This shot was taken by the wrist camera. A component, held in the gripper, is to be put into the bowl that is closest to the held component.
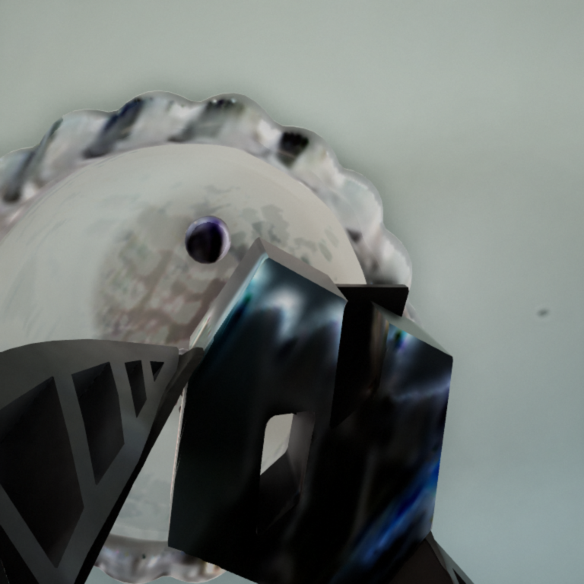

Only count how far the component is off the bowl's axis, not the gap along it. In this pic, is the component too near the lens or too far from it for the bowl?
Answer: Too far
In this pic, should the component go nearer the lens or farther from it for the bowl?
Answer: Nearer
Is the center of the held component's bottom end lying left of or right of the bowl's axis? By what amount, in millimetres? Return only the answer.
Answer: right, 21.0 mm
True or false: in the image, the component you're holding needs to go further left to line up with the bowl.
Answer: True
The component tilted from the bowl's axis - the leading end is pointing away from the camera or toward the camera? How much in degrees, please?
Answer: away, 1.0 deg
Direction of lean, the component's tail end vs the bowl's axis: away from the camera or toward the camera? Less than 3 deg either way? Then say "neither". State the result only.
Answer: neither
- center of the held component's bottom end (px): (301, 408)
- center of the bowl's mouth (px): (175, 359)
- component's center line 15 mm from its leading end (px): (312, 444)
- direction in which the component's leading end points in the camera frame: [-0.10, -0.21, 0.97]
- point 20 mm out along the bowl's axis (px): (168, 402)
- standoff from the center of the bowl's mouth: 3.3 mm
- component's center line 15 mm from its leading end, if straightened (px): (313, 445)
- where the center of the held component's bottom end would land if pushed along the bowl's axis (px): (298, 401)
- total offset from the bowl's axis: 23.5 mm
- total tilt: 1.0 deg
